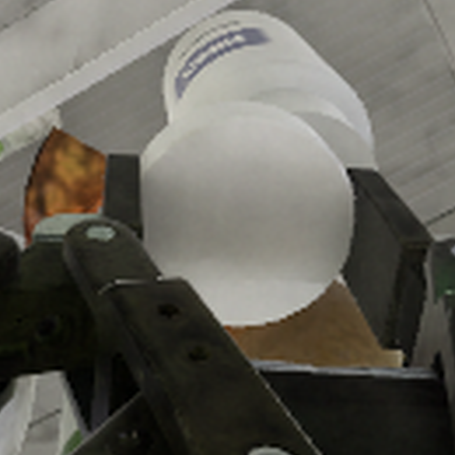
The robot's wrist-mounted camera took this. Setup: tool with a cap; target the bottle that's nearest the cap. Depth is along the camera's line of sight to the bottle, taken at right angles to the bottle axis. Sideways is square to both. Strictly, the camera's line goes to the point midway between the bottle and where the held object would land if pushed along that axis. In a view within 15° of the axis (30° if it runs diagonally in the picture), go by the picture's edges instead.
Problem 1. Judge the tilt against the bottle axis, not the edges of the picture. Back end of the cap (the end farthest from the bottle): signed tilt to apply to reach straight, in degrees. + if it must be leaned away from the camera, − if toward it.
4°

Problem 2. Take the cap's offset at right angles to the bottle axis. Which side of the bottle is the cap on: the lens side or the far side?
the lens side

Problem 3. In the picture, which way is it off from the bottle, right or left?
left

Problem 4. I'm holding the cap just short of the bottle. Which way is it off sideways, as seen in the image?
Left.
